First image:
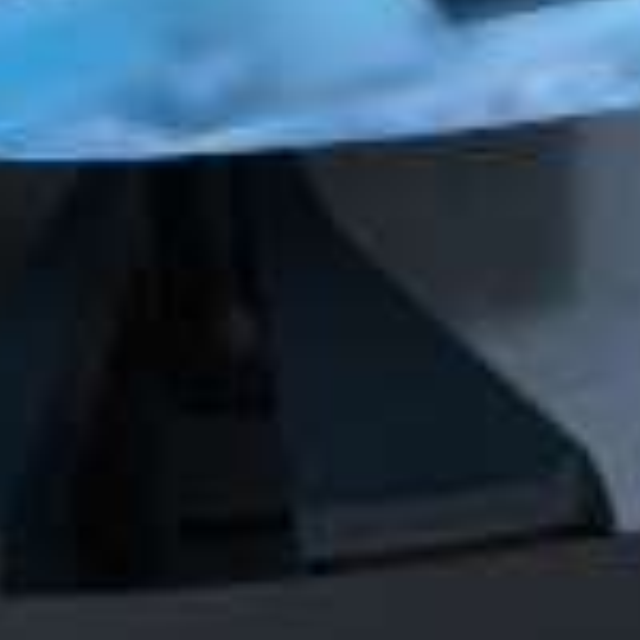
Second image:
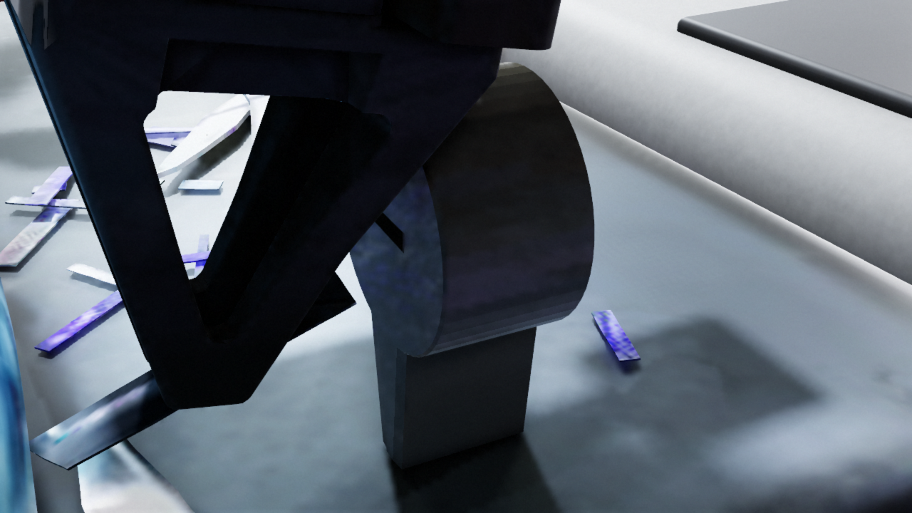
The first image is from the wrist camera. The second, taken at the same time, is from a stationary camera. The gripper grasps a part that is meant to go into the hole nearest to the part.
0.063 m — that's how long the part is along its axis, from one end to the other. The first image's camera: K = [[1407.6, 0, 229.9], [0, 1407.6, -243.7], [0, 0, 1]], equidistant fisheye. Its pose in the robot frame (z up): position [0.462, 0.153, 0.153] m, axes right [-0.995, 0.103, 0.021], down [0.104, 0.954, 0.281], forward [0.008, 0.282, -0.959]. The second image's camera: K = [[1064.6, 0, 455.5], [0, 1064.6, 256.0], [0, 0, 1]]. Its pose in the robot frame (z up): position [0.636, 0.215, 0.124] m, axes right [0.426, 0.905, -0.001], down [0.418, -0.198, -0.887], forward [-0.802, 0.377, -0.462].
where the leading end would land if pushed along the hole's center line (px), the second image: [387, 273]
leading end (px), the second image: [344, 283]
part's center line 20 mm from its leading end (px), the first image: [212, 258]
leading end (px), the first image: [231, 416]
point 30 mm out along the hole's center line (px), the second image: [224, 256]
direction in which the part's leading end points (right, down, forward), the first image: [0.11, 0.99, -0.07]
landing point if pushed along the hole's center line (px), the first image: [239, 466]
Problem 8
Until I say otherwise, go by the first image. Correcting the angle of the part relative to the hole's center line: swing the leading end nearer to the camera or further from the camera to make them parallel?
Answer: further
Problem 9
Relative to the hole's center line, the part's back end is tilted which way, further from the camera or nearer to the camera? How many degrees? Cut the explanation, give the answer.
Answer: 20° further
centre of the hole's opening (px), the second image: [384, 223]
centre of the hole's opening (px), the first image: [247, 527]
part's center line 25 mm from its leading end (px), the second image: [223, 353]
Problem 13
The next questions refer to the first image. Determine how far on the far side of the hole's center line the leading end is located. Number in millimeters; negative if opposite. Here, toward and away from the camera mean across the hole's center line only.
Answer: 10.3
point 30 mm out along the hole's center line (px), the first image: [214, 336]
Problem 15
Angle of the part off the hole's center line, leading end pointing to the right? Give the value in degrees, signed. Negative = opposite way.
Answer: -2
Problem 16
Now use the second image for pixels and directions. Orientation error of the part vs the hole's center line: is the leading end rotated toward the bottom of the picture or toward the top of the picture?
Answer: up
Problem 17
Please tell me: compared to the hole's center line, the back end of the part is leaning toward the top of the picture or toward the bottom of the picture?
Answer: down
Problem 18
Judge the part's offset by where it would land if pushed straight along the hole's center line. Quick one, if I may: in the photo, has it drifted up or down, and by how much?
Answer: Down, 9.3 mm
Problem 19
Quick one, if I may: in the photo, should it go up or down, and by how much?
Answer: Up, 9.3 mm
